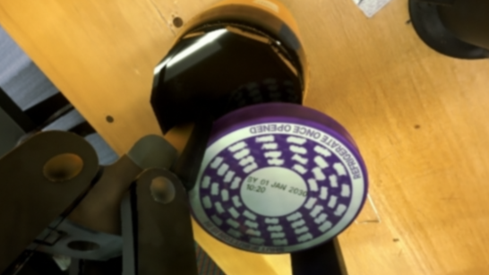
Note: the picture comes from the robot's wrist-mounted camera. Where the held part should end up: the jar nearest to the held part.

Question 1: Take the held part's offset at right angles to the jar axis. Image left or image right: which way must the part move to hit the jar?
Image left
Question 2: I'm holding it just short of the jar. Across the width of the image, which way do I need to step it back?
To the left.
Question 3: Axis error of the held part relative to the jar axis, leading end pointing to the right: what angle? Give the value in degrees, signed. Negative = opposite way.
-7
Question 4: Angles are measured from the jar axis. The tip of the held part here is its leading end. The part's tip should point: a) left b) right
b
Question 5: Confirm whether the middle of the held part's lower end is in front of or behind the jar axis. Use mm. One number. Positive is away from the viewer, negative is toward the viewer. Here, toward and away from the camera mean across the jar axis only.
21.3
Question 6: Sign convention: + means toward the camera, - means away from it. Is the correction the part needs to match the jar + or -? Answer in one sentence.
The correction is +.
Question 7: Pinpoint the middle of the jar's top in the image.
(223, 109)
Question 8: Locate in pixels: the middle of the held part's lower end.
(271, 179)
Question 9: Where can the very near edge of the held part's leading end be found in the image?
(291, 102)
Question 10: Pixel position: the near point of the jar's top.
(233, 31)
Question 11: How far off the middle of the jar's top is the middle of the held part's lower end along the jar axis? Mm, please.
9.1 mm
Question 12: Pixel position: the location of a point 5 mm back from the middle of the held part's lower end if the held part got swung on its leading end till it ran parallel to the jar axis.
(271, 188)
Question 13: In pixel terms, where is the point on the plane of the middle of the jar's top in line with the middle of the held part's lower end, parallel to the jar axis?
(272, 164)
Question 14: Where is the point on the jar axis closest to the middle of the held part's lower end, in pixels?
(219, 120)
